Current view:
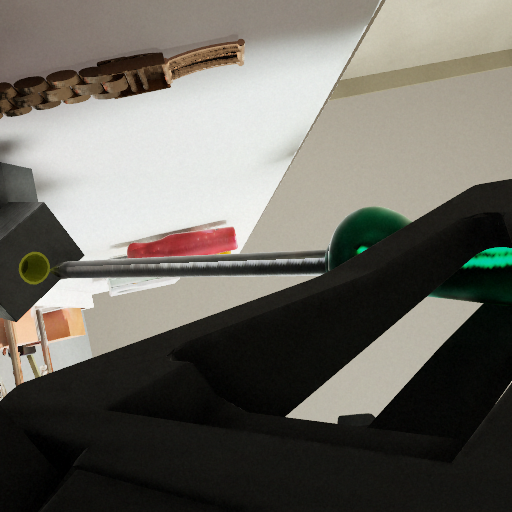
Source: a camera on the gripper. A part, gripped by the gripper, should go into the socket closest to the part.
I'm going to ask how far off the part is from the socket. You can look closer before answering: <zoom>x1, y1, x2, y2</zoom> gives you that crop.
<zoom>0, 230, 100, 330</zoom>
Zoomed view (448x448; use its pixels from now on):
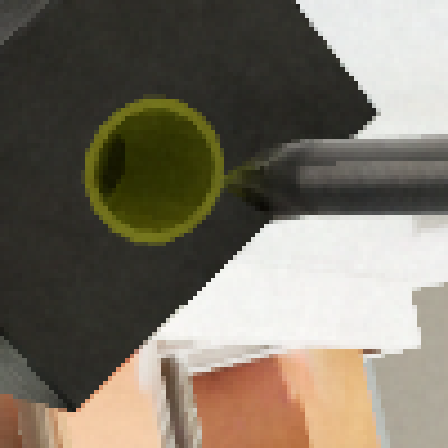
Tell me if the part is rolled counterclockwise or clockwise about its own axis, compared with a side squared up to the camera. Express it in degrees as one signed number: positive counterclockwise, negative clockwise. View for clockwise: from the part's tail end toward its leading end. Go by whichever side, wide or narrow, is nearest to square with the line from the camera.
35
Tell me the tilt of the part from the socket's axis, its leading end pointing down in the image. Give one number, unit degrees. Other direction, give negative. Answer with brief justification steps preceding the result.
Leading end at (223, 181)
20 mm back along its center line: (361, 177)
If it were straight, that would be at (367, 203)
The difference has a component of 24.4 px up in the image
At about 14.3 px/mm, that's 24.4 / 14.3 = 1.7 mm
Its tail end leans asin(1.7 / 20) = 5° that way, so its leading end points down in the image
Answer: 5
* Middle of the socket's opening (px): (155, 170)
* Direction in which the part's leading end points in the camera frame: [-0.72, 0.03, 0.69]
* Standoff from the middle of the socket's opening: 10.6 mm
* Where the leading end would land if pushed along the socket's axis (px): (155, 171)
